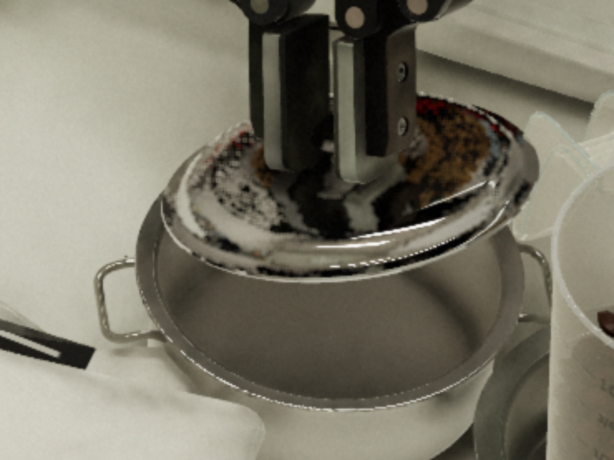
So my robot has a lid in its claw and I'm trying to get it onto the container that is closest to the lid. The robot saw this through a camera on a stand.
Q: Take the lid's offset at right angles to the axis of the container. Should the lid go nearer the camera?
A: Yes

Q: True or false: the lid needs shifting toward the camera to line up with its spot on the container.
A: True

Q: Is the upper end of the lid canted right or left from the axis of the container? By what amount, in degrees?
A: 13° left

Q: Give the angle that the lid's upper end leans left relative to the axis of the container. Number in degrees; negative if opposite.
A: 13

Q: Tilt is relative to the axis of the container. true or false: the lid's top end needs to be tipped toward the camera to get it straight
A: true

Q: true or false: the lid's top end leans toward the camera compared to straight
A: false

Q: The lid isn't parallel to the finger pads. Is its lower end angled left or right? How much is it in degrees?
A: Unclear from this view: probably between 65° left and 8° right. A closer look or another angle would help.

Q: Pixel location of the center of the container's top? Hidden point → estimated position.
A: (330, 268)

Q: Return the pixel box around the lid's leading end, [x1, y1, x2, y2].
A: [162, 99, 540, 282]

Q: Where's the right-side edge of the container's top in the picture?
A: (526, 292)

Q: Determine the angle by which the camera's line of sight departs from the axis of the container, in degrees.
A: 45

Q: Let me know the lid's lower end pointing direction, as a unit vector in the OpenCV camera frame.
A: [0.10, 0.88, 0.46]

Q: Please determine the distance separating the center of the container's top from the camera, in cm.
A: 153.6 cm

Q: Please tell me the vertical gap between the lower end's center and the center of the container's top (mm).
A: 20.8

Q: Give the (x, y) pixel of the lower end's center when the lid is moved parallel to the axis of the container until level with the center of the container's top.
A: (343, 245)
